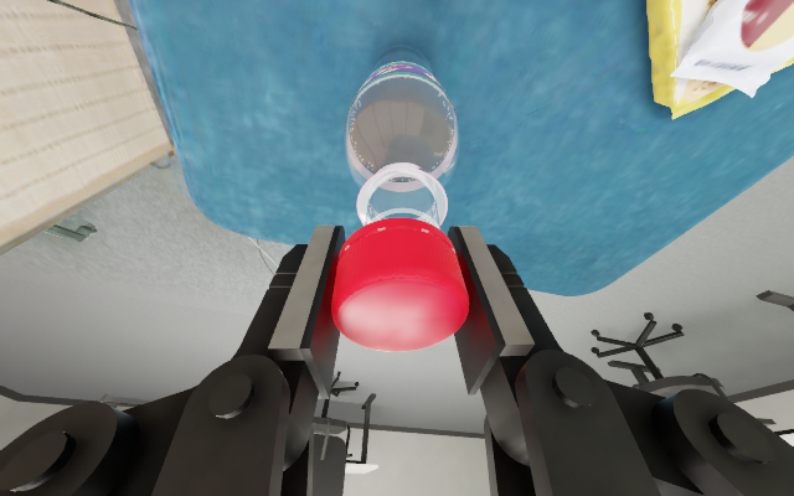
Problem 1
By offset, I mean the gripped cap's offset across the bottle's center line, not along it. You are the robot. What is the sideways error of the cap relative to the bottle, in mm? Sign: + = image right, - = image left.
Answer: -1.4 mm

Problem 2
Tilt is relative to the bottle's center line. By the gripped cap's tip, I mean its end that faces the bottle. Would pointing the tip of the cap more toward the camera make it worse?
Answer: No

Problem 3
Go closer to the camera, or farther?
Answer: Farther.

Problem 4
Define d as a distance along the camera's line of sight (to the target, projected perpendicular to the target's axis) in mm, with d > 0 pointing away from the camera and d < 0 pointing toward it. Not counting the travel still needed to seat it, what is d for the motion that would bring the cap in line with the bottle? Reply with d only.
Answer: 4.1

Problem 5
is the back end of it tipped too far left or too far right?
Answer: right

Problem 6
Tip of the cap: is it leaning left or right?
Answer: Left.

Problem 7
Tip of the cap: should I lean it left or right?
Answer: Right.
